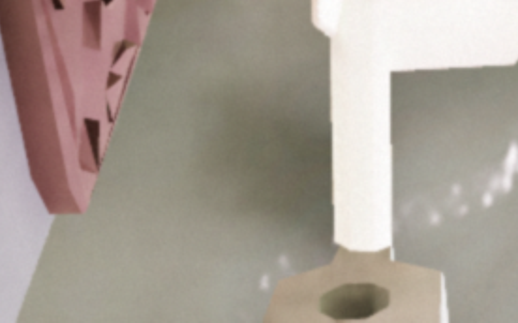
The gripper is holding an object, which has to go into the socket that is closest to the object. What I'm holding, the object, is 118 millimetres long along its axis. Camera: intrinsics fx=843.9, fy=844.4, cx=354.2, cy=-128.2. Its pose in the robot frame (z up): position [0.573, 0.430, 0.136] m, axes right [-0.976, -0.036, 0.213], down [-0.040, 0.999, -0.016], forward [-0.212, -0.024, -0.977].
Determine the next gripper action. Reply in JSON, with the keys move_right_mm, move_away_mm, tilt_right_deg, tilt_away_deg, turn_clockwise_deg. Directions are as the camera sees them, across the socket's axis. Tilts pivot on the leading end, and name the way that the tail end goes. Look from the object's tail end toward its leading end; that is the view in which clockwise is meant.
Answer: {"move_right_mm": -1.7, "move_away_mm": 0.0, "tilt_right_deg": -7, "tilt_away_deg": 4, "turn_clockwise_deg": 0}
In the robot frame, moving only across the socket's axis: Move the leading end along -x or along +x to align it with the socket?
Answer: +x
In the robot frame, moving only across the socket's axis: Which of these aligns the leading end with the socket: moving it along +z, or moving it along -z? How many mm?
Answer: 0.3 mm -z
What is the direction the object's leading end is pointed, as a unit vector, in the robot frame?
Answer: [-0.05, 1.00, -0.08]
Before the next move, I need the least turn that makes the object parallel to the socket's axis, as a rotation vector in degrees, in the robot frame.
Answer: [5, 1, 6]
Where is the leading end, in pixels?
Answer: (362, 238)
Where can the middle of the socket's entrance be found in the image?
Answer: (353, 300)
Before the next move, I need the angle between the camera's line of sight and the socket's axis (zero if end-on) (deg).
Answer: 63
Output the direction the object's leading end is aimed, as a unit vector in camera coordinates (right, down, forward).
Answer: [-0.01, 1.00, 0.06]
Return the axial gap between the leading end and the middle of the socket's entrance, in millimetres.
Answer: 6.9
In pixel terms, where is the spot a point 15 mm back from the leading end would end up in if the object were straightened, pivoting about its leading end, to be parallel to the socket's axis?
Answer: (348, 107)
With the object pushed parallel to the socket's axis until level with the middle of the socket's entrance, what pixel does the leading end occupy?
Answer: (369, 298)
